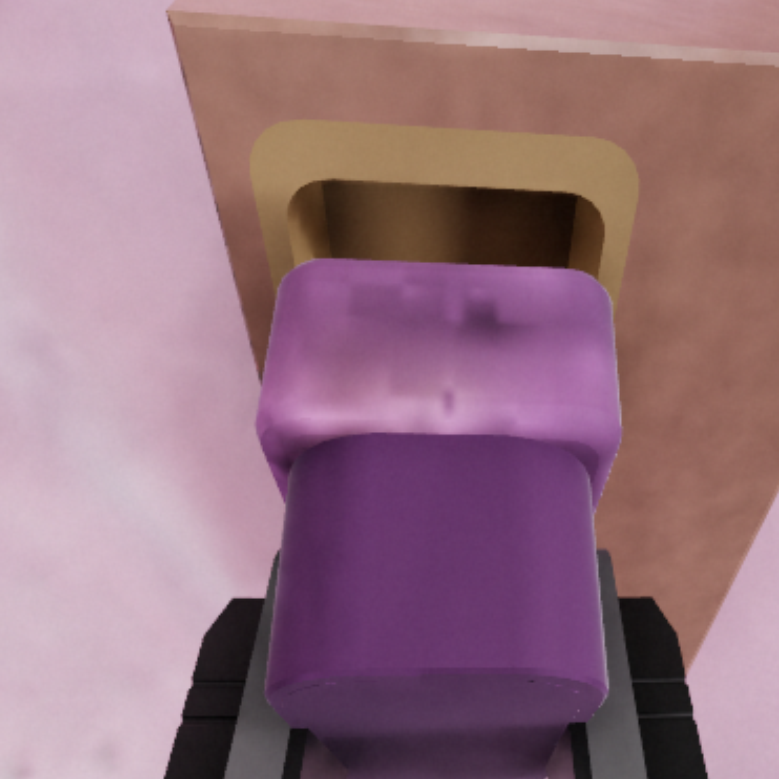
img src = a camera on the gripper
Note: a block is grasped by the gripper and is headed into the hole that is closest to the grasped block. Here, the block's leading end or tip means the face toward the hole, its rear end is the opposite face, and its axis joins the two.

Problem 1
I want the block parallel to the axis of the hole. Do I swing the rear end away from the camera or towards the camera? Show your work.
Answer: Leading end at [449, 450]
30 mm back along its center line: [448, 666]
If it were straight, that would be at [445, 637]
The difference has a component of 35.3 px away from the camera
At about 4.85 px/mm, that's 35.3 / 4.85 = 7.3 mm
Its rear end leans asin(7.3 / 30) = 14° that way, so its leading end points towards the camera
So: Towards
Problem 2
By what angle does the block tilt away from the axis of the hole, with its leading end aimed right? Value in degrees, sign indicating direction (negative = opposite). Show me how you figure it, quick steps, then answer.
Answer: Leading end at [449, 450]
30 mm back along its center line: [448, 666]
If it were straight, that would be at [445, 637]
The difference has a component of 3.1 px right
At about 8.97 px/mm, that's 3.1 / 8.97 = 0.3 mm
Its rear end leans asin(0.3 / 30) = 1° that way, so its leading end points left
So: -1
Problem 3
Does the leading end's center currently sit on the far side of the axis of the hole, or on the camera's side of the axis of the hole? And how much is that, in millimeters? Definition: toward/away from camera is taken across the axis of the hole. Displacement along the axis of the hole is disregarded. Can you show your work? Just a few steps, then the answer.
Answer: Leading end at [449, 450], hole at [449, 427]
Gap along the axis ≈ 8.8 mm
Pushed straight in, it lands at [450, 408]
Its miss has a component of 18.8 px towards the camera
Scale that way ≈ 5.6 px/mm
Offset = 18.8 / 5.6 = 3.4 mm
So: Camera's side, 3.4 mm
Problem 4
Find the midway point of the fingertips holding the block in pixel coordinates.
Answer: [447, 638]
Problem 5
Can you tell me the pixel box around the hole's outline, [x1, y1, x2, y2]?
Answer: [279, 176, 611, 573]
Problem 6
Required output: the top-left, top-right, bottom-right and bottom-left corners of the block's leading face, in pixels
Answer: [272, 248], [617, 262], [541, 556], [356, 554]
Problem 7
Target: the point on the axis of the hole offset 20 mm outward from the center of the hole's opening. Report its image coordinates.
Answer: [447, 529]
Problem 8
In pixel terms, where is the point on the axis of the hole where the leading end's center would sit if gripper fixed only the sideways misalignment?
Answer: [448, 469]
